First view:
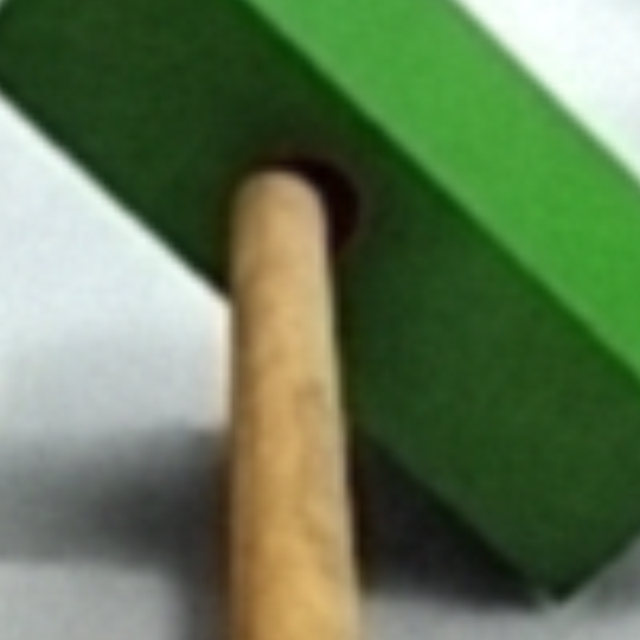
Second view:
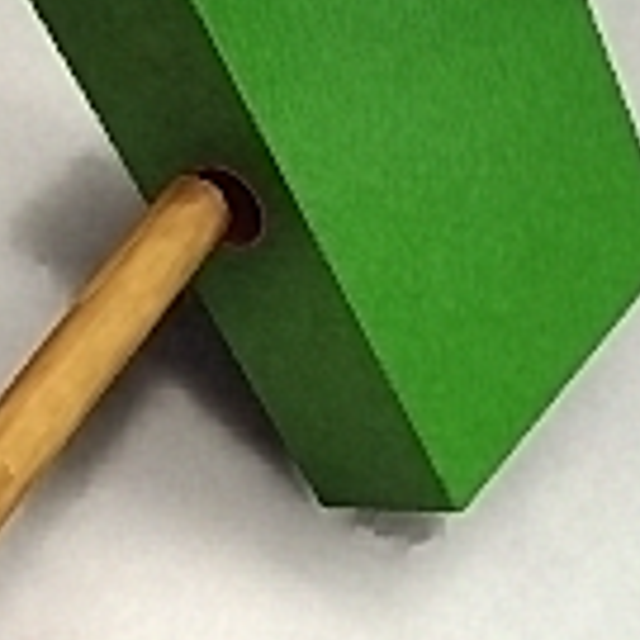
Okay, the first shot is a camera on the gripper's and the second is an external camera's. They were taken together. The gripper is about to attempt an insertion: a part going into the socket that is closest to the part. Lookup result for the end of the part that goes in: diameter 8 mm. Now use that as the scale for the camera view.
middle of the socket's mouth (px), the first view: (305, 208)
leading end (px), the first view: (276, 210)
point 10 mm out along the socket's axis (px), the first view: (293, 251)
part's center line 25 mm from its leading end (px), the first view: (281, 325)
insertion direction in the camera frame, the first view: [0.09, -0.51, 0.86]
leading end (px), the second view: (203, 199)
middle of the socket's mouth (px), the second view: (225, 207)
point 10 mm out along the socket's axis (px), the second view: (169, 262)
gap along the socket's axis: 0.7 mm
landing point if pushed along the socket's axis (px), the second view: (207, 195)
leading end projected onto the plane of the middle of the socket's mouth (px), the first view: (277, 207)
